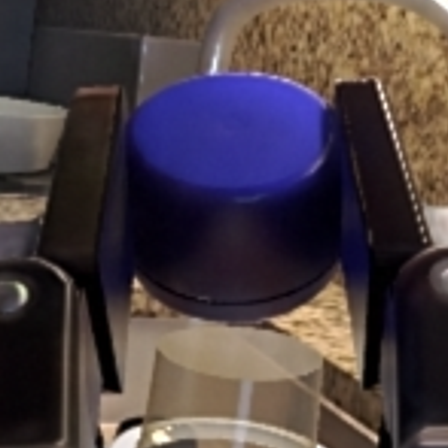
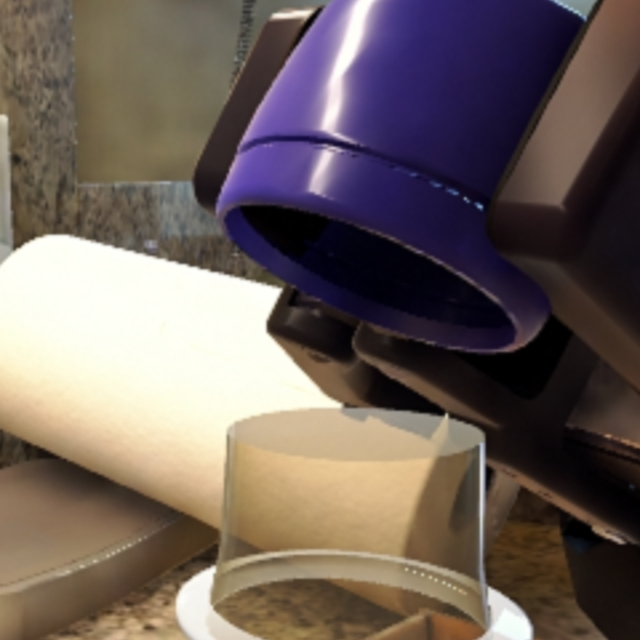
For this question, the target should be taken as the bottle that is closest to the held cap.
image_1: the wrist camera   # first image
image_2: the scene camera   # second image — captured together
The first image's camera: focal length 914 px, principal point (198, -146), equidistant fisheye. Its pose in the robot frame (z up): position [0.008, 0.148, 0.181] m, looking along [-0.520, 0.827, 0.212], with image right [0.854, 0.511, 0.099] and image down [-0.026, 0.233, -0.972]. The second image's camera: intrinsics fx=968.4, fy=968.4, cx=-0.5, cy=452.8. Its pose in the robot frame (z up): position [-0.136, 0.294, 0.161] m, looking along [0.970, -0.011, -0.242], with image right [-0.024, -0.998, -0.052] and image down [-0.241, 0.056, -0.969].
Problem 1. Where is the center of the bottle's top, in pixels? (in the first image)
(240, 350)
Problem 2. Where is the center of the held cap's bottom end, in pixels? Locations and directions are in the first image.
(235, 249)
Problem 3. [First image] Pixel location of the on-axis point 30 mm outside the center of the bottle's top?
(263, 142)
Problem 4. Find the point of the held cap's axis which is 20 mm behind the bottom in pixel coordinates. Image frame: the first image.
(232, 136)
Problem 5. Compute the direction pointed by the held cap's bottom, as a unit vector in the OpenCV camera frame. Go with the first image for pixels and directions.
[0.04, 0.95, 0.32]
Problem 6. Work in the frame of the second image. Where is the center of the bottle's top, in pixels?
(350, 430)
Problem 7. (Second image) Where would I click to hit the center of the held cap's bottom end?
(361, 280)
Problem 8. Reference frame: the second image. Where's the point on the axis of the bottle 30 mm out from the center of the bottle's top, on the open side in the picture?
(362, 98)
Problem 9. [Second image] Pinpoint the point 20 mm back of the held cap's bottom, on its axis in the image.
(469, 77)
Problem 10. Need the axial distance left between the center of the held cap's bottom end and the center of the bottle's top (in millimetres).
14.4 mm
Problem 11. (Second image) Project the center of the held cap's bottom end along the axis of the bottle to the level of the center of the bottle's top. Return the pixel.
(355, 436)
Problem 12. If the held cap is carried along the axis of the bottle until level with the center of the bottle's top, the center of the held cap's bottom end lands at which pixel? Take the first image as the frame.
(224, 345)
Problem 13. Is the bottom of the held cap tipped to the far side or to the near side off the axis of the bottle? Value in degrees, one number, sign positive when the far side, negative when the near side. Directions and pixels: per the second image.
-21.3
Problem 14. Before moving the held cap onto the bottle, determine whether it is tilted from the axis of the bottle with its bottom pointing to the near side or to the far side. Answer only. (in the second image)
near side
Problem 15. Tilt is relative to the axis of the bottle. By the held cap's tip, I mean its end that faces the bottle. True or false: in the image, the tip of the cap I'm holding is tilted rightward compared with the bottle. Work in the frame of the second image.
False
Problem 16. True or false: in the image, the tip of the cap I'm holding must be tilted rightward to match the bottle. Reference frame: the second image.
True
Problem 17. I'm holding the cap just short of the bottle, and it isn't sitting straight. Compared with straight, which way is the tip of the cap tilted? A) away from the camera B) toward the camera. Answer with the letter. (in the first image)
A
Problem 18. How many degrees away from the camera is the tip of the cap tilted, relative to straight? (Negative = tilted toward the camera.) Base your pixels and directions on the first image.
31.6°
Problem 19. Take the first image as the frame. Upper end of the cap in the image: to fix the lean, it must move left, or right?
right
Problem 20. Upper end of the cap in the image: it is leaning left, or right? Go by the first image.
left
